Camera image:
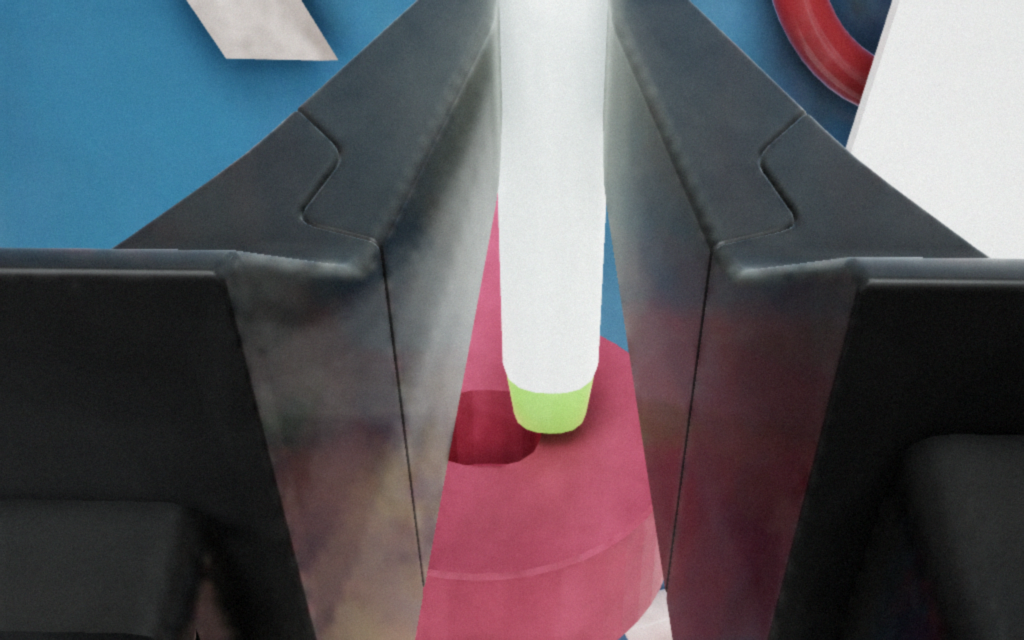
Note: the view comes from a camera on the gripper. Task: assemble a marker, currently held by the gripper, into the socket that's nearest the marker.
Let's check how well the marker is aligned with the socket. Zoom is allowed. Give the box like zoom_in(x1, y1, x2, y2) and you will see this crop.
zoom_in(340, 10, 800, 470)
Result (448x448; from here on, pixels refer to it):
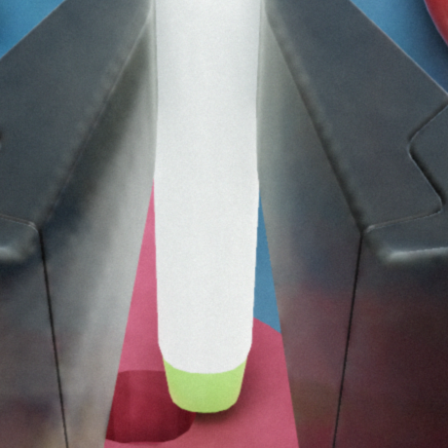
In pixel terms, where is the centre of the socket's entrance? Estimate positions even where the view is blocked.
(141, 405)
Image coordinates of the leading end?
(204, 389)
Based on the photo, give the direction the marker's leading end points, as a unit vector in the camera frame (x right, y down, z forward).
[0.02, 0.69, 0.72]
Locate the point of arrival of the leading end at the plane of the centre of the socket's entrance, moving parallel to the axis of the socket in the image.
(204, 406)
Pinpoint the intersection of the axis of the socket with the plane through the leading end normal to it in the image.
(141, 389)
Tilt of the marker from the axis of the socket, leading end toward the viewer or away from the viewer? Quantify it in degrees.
8.7° away
